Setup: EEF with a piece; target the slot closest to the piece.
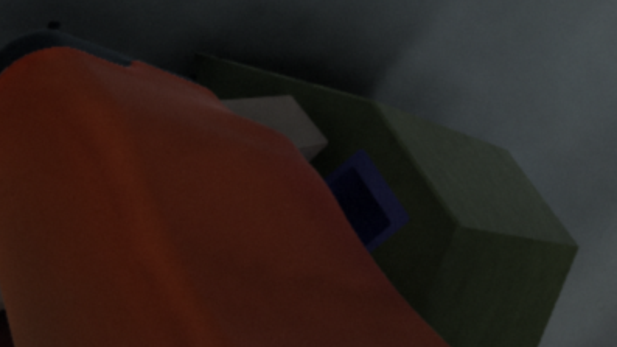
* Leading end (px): (258, 167)
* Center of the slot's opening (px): (312, 243)
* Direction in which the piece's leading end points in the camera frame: [0.40, 0.00, 0.91]
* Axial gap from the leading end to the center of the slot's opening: 4.0 mm
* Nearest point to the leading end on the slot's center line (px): (296, 241)
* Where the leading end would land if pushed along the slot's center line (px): (275, 170)
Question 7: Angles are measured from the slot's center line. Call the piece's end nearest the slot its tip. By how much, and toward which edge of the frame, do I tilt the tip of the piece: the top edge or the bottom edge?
10° toward the bottom edge
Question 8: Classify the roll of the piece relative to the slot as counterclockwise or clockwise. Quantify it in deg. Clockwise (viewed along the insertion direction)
Counterclockwise, 2°
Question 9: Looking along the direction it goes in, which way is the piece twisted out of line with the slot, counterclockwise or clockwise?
It's twisted 2° counterclockwise out of line.
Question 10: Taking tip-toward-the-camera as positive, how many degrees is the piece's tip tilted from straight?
-7 degrees
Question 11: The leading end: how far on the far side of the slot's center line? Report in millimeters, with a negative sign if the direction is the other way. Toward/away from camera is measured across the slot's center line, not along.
6.4
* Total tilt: 12°
